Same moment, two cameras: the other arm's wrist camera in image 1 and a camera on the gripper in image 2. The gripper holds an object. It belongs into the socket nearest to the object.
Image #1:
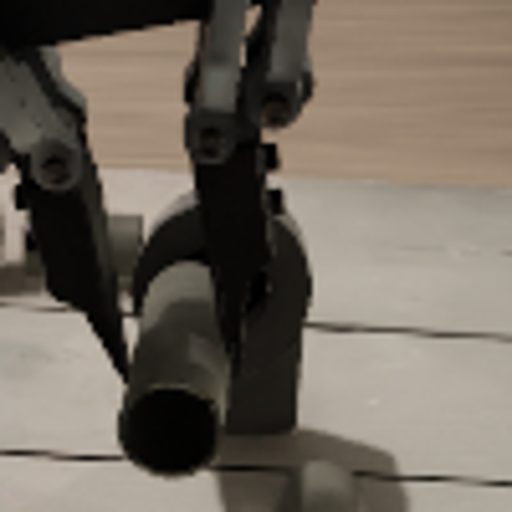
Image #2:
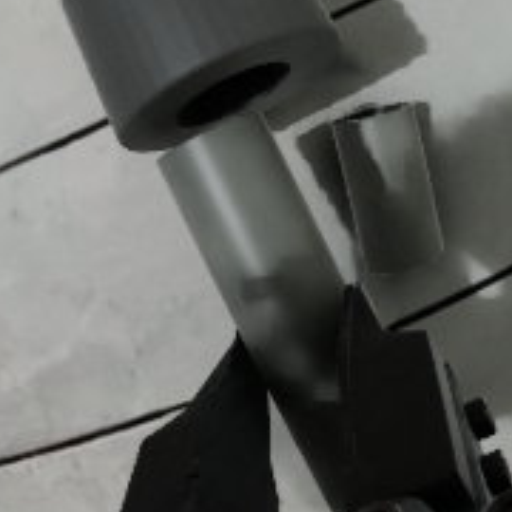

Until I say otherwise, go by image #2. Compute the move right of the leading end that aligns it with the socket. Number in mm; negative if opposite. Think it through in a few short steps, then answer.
Leading end at (208, 136), socket at (233, 96)
Gap along the axis ≈ 4.0 mm
Pushed straight in, it lands at (199, 117)
Its miss has a component of 39.8 px left
Scale that way ≈ 5.45 px/mm
Offset = 39.8 / 5.45 = 7.3 mm
Final answer: 7.3

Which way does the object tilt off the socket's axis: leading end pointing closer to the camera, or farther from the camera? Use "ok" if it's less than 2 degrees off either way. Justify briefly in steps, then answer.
If it were straight, the object would be seen about 76° from end-on
It's seen about 83° from end-on
Its rear end leans 83 - 76 = 7° farther from the camera, so its leading end points closer to the camera
Final answer: Closer

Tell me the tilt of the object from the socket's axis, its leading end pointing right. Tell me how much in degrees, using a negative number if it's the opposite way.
-1
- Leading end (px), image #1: (188, 305)
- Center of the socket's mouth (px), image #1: (220, 292)
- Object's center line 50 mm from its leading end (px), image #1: (177, 381)
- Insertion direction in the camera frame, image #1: [0.12, -0.39, 0.91]
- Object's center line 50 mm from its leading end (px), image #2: (326, 375)
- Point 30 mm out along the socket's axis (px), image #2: (306, 246)
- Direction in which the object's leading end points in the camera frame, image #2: [-0.44, -0.89, 0.15]
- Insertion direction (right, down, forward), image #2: [-0.41, -0.87, 0.27]
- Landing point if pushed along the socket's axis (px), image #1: (189, 302)
